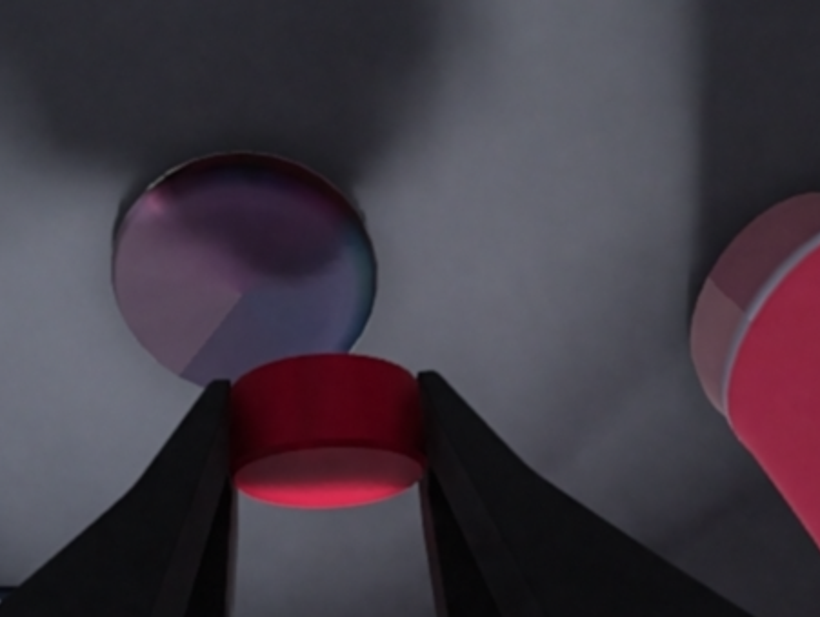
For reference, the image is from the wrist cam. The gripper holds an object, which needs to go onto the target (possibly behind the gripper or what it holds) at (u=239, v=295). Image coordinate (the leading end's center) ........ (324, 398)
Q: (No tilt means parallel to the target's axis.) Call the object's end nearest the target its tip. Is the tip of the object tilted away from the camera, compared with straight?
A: No
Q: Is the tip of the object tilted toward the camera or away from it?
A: toward
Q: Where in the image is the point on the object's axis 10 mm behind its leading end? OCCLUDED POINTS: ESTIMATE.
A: (327, 456)
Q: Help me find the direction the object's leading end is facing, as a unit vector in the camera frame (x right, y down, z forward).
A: [-0.03, -0.72, 0.69]
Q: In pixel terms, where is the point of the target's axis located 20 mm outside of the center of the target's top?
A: (231, 350)
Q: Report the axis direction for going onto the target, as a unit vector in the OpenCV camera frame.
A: [-0.02, -0.32, 0.95]
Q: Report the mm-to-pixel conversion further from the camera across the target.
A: 4.4
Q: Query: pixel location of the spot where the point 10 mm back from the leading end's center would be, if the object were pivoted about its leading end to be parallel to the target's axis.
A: (326, 438)
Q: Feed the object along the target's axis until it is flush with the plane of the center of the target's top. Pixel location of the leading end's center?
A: (319, 295)
